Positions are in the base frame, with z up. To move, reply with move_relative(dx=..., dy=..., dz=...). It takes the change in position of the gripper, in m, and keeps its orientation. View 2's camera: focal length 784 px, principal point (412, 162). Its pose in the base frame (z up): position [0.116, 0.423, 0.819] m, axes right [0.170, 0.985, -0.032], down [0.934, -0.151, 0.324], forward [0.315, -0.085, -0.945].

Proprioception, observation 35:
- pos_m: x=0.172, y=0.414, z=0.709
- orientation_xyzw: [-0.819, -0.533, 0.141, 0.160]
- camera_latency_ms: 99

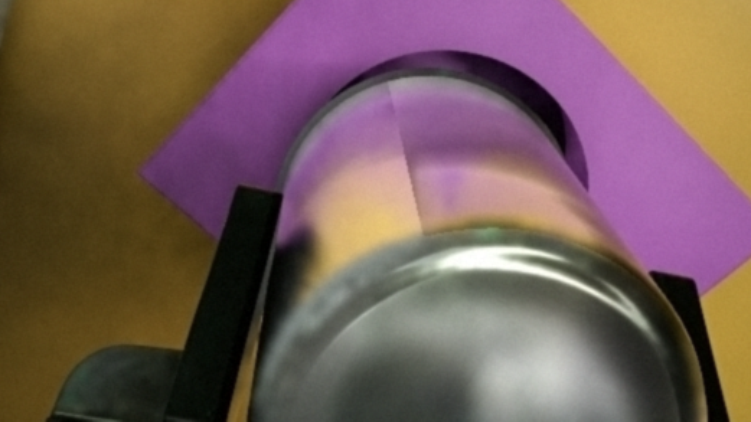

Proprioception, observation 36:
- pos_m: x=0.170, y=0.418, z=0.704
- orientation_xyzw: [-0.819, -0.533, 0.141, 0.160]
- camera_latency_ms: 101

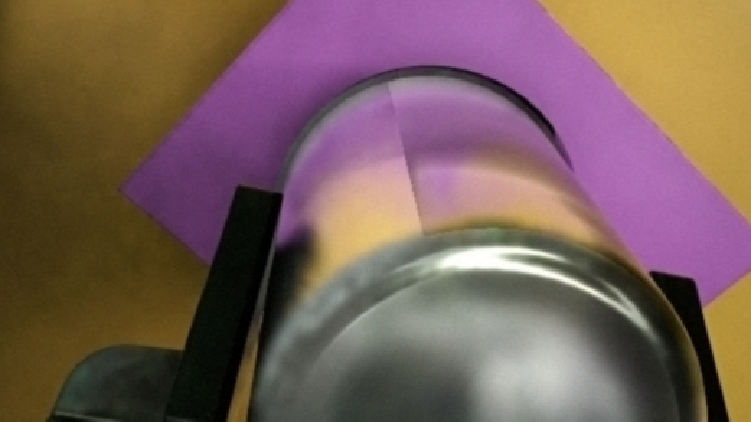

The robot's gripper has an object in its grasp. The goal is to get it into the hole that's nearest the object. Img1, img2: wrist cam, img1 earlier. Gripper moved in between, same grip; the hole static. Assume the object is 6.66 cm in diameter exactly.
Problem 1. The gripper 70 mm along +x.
move_relative(dx=0.070, dy=0.000, dz=0.000)

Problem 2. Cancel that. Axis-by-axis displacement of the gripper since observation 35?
x=-0.002, y=0.004, z=-0.005
